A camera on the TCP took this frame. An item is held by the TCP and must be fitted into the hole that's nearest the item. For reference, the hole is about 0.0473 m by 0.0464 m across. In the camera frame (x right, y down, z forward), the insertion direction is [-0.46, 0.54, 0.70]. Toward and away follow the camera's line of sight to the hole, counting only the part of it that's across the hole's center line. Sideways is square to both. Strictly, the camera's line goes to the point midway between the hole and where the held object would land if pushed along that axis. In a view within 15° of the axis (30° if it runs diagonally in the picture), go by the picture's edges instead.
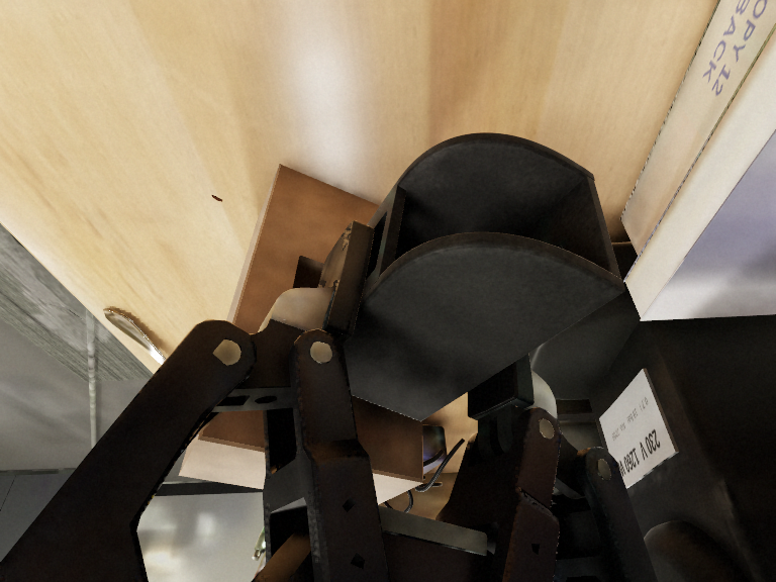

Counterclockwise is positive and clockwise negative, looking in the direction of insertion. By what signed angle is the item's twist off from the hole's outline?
-7°
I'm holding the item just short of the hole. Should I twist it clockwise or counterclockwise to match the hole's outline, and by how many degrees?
Counterclockwise, 7 degrees.
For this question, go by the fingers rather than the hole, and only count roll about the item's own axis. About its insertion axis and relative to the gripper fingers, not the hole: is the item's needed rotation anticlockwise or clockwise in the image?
anticlockwise
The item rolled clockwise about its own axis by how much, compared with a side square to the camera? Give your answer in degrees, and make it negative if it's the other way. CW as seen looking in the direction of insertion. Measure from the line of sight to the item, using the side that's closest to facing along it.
-28
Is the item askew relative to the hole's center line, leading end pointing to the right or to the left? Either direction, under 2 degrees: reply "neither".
neither
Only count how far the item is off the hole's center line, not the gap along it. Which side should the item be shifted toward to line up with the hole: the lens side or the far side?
the far side
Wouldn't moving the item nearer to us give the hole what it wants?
No
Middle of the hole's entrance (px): x=348, y=321
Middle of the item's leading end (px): x=374, y=344
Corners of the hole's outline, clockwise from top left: x=299, y=254, x=402, y=291, x=401, y=392, x=277, y=360
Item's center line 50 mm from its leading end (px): x=456, y=263
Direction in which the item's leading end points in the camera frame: [-0.48, 0.53, 0.70]
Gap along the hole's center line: 8.3 mm
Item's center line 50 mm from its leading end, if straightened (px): x=453, y=261
